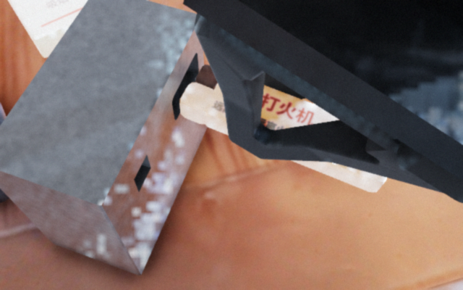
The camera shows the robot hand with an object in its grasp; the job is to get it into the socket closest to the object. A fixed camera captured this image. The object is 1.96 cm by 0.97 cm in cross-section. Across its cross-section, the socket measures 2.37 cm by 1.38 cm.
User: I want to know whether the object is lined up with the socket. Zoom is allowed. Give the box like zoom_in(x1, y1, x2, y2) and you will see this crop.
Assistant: zoom_in(130, 0, 330, 200)
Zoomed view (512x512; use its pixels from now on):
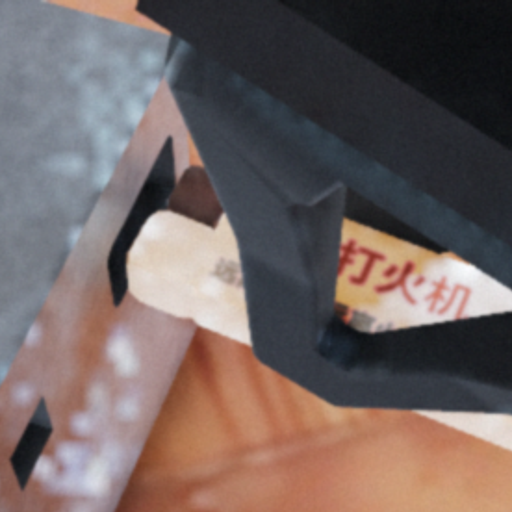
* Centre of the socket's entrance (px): [143, 221]
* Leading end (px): [152, 225]
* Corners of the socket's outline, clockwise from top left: [171, 128], [176, 189], [115, 313], [105, 258]
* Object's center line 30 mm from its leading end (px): [354, 305]
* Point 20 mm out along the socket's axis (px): [276, 260]
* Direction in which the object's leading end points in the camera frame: [-0.92, -0.37, 0.14]
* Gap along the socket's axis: 3.0 mm
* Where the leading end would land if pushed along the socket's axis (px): [131, 219]
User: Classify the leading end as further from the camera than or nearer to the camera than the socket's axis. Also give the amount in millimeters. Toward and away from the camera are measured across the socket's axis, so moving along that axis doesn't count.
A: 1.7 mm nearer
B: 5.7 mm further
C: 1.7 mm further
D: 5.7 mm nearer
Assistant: D
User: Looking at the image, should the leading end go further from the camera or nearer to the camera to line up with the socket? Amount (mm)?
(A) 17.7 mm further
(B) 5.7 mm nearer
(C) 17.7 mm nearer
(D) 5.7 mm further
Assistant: D
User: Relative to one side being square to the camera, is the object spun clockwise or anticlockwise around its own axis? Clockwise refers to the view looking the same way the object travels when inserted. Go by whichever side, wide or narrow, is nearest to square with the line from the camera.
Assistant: Clockwise
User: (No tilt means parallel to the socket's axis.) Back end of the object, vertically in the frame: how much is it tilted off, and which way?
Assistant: 5°, down
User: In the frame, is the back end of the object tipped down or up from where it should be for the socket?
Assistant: down
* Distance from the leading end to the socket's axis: 5.7 mm
